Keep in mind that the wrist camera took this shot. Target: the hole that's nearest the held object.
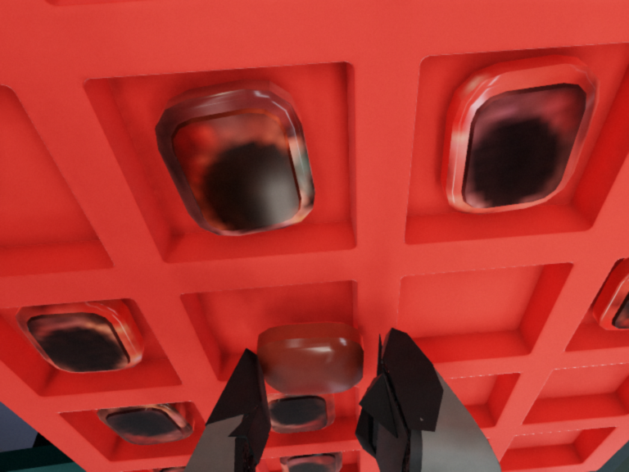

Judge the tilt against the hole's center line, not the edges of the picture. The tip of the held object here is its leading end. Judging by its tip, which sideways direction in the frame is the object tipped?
Right
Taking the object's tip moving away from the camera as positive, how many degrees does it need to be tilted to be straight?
6°
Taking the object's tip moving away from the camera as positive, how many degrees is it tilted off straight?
-6°
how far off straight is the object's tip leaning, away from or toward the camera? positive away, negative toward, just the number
-6°
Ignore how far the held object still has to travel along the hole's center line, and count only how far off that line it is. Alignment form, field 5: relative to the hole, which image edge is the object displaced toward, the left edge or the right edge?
Right edge
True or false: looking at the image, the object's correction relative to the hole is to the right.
False
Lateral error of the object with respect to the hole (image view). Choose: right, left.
Right
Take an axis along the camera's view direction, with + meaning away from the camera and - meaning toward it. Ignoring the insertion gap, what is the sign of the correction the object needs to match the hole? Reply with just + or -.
-
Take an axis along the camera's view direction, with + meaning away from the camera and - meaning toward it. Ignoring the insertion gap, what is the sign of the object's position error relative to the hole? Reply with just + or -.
+
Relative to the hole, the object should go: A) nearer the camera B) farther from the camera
A
